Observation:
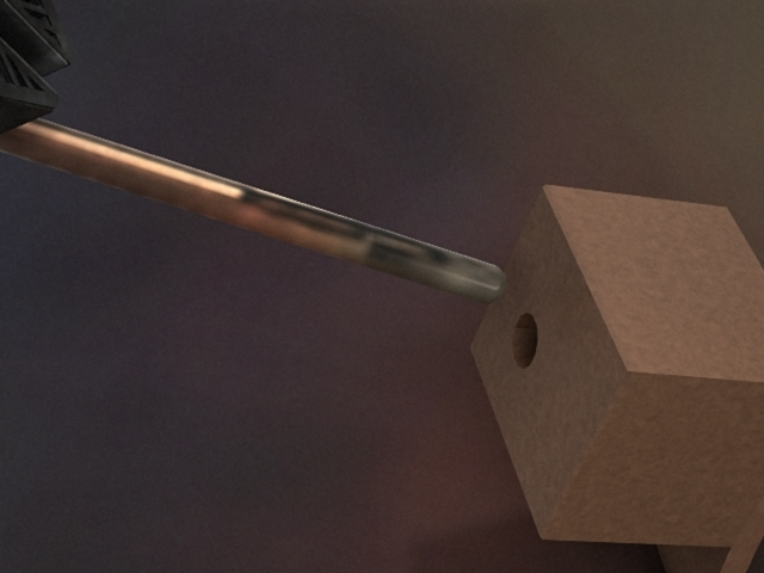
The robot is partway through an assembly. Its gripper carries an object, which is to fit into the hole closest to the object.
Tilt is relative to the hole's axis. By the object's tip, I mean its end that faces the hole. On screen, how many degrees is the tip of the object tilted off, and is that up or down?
12°, down
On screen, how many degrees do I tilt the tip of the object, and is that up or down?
12°, up
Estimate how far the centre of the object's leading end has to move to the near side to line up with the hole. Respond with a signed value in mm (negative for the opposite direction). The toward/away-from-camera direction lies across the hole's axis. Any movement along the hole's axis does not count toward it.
-6.6
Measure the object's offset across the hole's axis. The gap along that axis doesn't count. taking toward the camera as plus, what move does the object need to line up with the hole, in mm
-6.6 mm
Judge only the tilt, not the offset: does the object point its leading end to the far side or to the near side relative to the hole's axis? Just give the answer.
Near side
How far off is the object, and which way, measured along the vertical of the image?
9.5 mm toward the top
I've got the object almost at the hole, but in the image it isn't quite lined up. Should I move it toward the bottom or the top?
bottom
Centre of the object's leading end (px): (500, 288)
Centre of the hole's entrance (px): (525, 340)
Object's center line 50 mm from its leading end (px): (249, 208)
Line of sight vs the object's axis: 72°
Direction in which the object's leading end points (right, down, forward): [0.93, 0.29, 0.25]
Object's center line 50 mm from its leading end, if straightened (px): (245, 262)
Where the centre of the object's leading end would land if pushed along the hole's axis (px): (544, 292)
